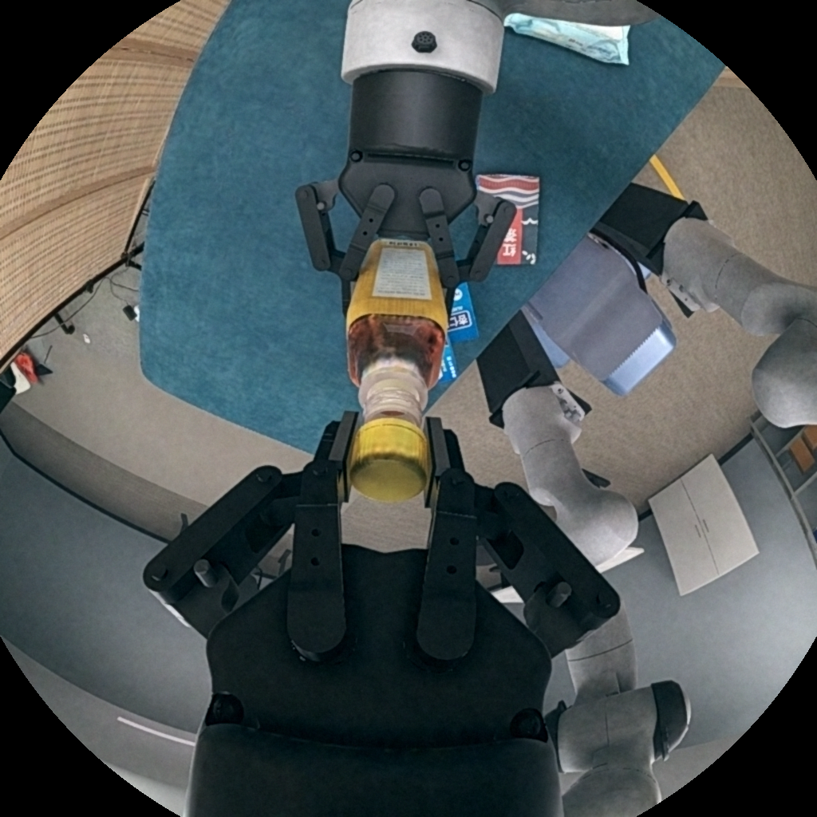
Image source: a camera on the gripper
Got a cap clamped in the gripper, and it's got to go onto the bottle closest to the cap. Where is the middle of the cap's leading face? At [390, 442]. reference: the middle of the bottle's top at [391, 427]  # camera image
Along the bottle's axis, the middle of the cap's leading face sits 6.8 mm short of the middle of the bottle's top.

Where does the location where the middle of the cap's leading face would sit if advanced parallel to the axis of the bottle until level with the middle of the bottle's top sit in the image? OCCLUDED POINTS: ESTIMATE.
[391, 430]
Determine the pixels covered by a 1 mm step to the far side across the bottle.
1.5
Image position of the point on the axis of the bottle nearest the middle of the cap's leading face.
[391, 439]
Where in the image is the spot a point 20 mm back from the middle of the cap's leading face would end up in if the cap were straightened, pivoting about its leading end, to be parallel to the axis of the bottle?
[388, 482]
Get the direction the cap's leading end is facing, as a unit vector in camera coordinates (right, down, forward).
[0.01, -0.67, 0.74]
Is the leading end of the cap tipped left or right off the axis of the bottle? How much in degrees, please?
Right, 1 degree
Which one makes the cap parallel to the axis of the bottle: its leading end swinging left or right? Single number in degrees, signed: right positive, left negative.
-1
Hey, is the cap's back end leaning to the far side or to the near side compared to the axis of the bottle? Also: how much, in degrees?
Near side, 2 degrees
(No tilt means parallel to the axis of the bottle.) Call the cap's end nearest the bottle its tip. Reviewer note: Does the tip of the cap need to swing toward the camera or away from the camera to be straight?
The tip needs to swing 2° toward the camera.
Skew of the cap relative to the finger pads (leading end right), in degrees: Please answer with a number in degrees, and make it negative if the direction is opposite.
0
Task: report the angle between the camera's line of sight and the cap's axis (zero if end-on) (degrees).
49 degrees
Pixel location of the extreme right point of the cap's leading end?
[426, 444]
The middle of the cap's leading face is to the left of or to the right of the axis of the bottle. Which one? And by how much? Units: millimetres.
0 mm
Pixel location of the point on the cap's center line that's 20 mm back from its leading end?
[388, 481]
